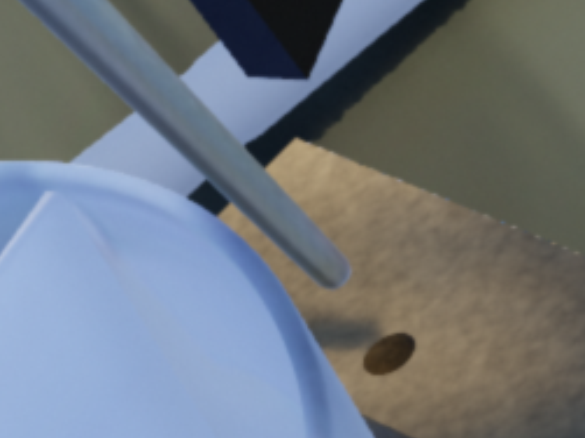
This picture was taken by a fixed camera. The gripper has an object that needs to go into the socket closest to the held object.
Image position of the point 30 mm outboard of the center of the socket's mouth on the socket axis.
[255, 146]
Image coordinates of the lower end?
[341, 280]
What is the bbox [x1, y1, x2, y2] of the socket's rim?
[363, 332, 415, 375]
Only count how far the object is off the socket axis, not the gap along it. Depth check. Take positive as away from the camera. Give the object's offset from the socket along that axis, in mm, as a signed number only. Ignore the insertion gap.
+2.2
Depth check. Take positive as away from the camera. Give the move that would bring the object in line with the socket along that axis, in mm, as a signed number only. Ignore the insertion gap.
-2.2
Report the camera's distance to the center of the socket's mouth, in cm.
67.7 cm
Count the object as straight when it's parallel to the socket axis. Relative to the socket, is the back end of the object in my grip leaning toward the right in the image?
No
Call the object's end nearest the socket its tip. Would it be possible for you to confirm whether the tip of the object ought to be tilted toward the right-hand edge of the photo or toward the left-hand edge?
It ought to be tilted toward the left-hand edge.
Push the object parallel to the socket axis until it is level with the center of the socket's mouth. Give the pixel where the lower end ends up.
[382, 343]
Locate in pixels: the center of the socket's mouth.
[389, 354]
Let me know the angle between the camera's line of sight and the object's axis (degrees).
54°
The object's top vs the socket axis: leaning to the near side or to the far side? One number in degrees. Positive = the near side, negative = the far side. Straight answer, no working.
+2
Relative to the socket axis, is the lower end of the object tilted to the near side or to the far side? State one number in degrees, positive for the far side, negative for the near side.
+2
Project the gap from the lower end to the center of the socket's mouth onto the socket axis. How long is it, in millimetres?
9.3 mm
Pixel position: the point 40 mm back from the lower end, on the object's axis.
[107, 43]
